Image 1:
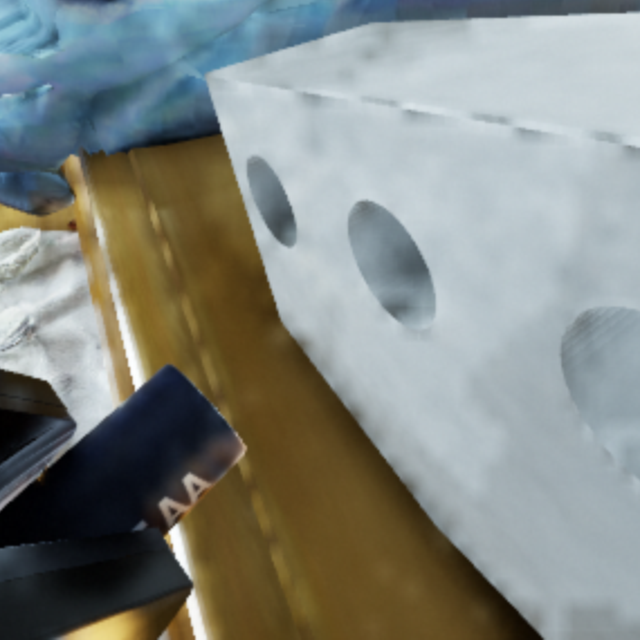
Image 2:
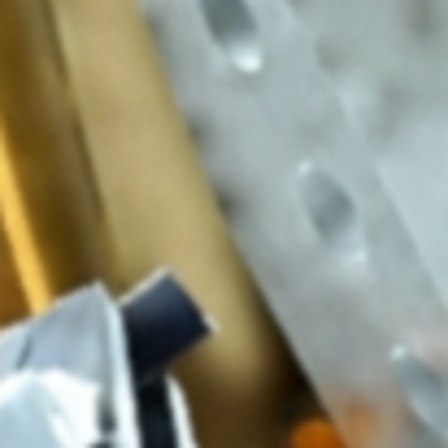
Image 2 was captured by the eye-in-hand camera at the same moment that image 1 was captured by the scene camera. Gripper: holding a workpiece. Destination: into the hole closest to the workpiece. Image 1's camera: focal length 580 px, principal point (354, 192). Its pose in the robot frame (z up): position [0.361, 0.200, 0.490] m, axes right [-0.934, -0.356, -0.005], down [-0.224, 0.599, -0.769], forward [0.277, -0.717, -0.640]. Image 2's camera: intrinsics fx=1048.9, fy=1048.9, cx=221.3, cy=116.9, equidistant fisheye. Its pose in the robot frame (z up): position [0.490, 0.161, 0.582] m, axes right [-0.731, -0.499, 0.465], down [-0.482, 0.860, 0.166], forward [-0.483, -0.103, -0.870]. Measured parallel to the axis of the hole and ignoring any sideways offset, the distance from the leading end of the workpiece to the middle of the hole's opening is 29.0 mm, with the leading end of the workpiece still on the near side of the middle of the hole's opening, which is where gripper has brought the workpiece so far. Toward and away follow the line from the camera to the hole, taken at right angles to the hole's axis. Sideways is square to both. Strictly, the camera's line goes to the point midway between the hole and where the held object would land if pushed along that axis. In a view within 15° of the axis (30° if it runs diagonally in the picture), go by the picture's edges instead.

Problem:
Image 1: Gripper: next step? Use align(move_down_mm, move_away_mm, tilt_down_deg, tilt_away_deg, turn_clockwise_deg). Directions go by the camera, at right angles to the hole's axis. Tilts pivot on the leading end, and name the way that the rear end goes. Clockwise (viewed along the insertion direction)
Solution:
align(-4.3, -1.8, -15, -1, 0)
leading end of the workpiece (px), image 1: (209, 404)
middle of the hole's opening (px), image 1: (388, 265)
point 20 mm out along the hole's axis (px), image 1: (261, 333)
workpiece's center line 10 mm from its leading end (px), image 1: (139, 471)
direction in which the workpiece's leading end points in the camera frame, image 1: [0.67, -0.59, 0.46]
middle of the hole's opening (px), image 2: (330, 212)
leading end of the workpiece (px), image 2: (192, 298)
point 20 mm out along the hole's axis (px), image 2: (240, 267)
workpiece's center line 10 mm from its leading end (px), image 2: (147, 332)
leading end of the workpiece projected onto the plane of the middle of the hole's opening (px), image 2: (323, 219)
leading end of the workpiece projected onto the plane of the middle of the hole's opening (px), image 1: (398, 295)
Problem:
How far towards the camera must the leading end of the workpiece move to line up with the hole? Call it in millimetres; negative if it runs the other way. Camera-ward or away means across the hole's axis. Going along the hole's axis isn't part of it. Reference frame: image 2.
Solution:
4.7
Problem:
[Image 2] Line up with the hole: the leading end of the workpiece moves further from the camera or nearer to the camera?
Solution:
nearer
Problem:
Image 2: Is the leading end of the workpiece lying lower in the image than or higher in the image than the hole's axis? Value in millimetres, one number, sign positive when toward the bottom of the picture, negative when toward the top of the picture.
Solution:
0.3
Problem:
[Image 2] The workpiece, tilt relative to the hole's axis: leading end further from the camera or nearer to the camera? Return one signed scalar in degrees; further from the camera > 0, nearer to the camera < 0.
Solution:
-14
